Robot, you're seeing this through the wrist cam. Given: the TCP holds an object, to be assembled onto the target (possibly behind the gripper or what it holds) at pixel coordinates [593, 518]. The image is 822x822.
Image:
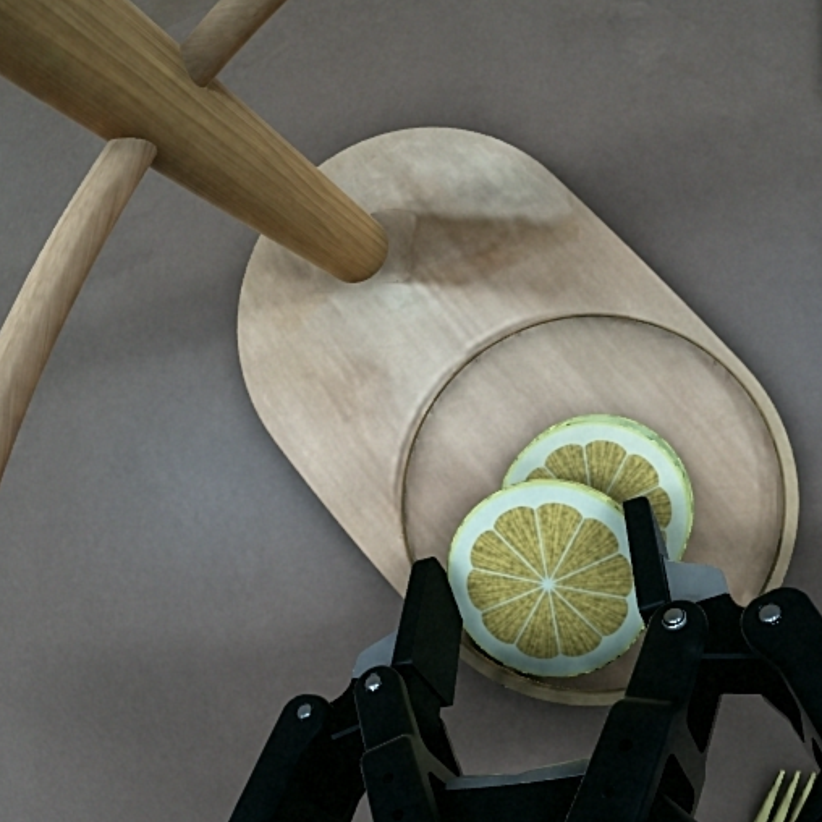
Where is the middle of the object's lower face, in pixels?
(550,579)
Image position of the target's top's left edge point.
(495,517)
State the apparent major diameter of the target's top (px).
196
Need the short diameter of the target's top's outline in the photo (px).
192
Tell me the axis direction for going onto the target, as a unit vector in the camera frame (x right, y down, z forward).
[0.11, 0.13, 0.99]
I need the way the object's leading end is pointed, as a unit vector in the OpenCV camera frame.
[0.20, 0.02, 0.98]
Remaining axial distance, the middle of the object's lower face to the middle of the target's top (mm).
Unclear when looking along the axis: about 0 to 16 mm. A look from the side would settle it.
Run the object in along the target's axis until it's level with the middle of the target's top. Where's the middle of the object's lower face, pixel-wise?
(554,570)
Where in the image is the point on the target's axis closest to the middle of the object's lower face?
(592,524)
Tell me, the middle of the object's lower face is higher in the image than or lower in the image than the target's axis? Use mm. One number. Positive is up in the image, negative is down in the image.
-15.9
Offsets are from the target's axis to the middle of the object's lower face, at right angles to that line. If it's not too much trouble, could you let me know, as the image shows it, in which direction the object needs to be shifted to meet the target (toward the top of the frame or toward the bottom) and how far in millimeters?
Toward the top of the frame, 15.9 mm
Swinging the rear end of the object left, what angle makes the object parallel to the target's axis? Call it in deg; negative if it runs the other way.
-5
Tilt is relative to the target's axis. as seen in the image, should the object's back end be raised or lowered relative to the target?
it should be raised.
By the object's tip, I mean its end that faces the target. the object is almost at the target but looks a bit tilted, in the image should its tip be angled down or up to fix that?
its tip should be angled down.
